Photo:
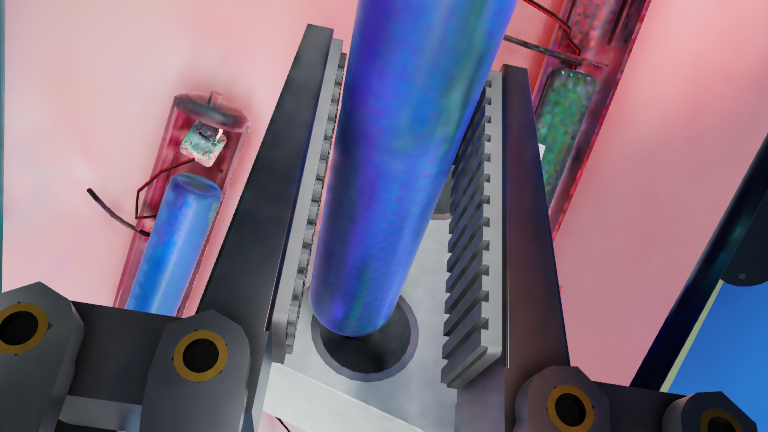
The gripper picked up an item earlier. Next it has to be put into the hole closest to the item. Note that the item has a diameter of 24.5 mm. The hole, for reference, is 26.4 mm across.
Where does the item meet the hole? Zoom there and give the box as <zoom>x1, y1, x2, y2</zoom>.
<zoom>150, 22, 560, 432</zoom>
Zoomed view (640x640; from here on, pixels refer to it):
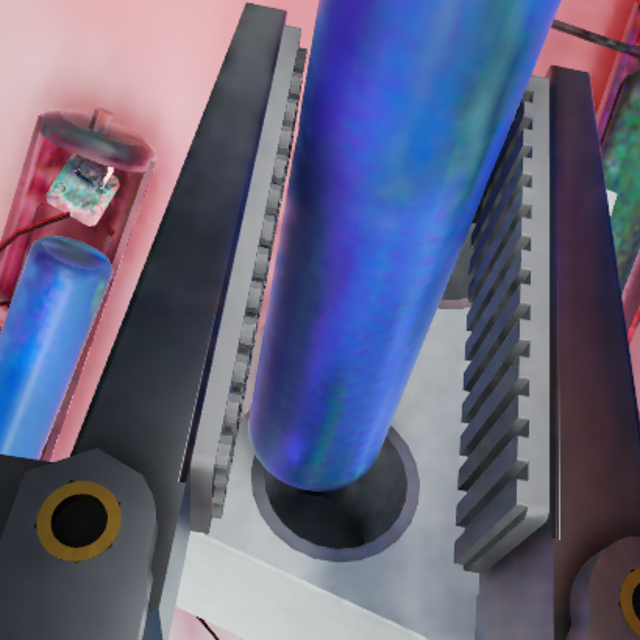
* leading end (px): (314, 435)
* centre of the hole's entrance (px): (336, 478)
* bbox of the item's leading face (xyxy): [249, 381, 377, 494]
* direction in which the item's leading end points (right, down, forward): [-0.19, 0.62, 0.76]
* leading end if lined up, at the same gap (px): (338, 472)
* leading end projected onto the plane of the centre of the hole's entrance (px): (312, 441)
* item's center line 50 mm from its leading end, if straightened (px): (366, 276)
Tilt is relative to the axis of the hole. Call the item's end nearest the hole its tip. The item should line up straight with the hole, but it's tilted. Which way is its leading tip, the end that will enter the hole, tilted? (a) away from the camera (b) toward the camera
b
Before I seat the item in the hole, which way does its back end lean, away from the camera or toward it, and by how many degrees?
Away from the camera, by 3.6 degrees.
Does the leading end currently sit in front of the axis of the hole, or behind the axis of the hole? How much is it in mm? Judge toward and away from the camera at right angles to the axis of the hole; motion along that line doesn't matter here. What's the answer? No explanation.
behind, 5.3 mm
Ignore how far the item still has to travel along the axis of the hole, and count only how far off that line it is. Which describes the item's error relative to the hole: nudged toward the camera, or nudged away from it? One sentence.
It's nudged away from the camera.
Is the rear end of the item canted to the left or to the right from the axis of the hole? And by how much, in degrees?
left, 1.5°
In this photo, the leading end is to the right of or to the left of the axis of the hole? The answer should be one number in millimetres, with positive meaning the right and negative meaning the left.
-6.6
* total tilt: 3.9°
